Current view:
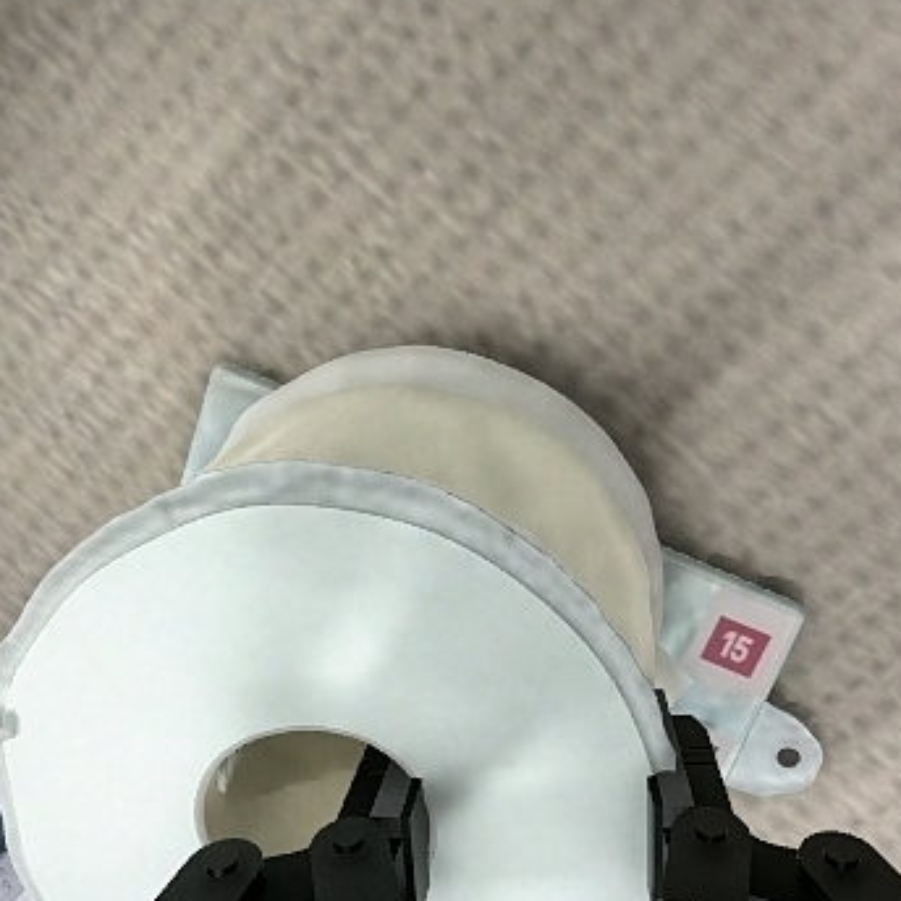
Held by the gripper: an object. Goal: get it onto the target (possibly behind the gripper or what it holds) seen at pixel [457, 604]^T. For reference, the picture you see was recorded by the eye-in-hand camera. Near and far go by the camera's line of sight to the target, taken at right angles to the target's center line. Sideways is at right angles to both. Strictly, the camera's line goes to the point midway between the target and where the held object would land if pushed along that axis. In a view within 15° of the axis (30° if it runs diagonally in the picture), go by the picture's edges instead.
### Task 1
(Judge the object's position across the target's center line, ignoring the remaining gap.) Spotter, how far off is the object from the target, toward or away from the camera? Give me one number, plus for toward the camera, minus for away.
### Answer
+4.4 mm

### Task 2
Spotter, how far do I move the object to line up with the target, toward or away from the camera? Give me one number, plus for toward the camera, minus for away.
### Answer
-4.4 mm

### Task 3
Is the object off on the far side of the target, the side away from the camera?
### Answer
No

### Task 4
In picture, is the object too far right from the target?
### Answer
No

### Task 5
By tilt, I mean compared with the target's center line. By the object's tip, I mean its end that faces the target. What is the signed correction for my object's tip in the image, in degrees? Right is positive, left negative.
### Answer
4.1°

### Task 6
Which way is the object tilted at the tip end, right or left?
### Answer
Left
